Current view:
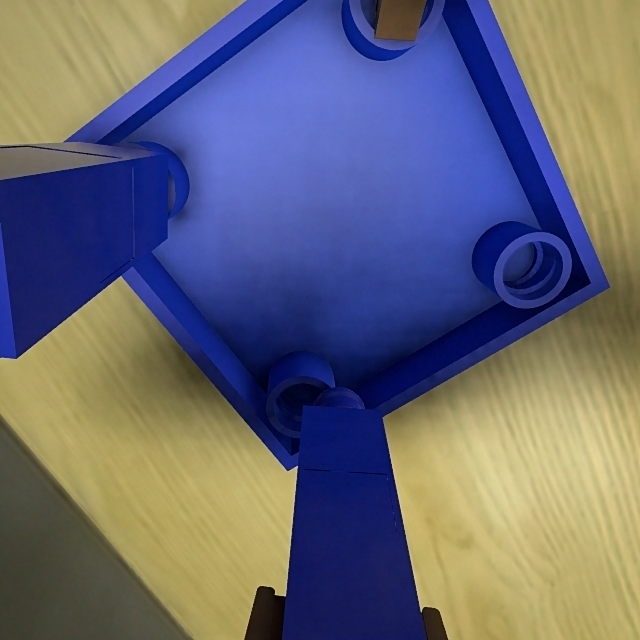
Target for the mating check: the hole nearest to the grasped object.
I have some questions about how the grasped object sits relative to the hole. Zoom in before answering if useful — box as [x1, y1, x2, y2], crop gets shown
[230, 300, 470, 540]
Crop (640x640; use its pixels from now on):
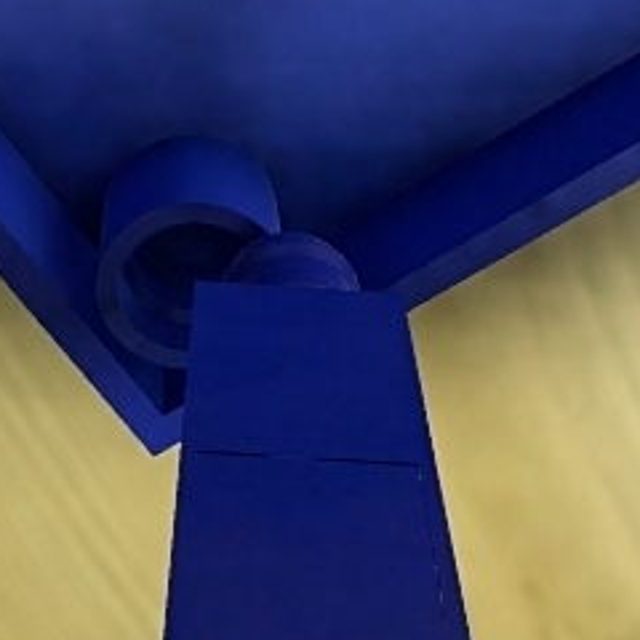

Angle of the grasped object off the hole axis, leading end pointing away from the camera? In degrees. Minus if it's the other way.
1

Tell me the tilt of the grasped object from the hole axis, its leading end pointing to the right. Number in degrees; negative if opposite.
4

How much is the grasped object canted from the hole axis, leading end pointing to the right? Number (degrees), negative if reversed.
4

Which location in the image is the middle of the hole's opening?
(192, 288)

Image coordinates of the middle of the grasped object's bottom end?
(288, 284)

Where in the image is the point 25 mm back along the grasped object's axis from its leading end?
(292, 375)

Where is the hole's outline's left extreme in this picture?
(117, 295)

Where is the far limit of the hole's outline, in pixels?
(200, 351)

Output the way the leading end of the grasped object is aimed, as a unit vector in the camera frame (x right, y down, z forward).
[0.01, -0.36, 0.93]

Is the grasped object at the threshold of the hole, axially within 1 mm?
yes

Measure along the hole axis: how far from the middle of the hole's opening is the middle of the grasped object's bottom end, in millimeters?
0.8 mm

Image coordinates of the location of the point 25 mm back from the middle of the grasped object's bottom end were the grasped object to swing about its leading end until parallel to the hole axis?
(303, 376)

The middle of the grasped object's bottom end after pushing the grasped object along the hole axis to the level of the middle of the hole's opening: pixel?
(288, 281)
